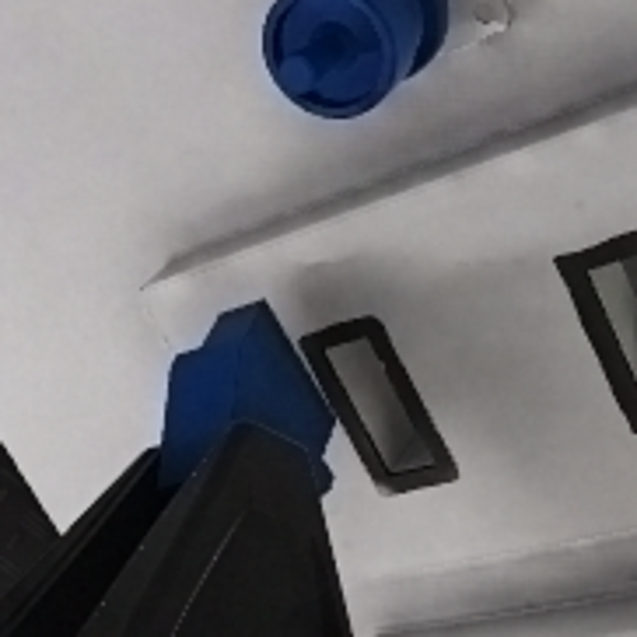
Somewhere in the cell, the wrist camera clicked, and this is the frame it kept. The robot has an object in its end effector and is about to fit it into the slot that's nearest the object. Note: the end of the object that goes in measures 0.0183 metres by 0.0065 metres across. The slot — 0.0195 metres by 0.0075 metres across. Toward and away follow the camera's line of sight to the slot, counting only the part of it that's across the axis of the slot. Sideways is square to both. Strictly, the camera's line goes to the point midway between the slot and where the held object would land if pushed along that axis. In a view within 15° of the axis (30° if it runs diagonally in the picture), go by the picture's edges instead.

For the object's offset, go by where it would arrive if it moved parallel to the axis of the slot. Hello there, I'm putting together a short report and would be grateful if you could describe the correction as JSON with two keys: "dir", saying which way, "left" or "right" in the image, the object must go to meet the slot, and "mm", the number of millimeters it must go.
{"dir": "right", "mm": 12.7}
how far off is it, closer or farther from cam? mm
closer, 2.0 mm
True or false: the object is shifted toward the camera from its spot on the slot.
True
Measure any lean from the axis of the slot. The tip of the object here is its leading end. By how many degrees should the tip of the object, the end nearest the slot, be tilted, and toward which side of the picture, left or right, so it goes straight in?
10.5° to the right
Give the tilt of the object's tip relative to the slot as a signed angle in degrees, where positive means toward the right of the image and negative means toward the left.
-10.5°
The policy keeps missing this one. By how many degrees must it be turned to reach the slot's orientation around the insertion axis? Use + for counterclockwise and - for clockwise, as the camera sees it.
3.0°
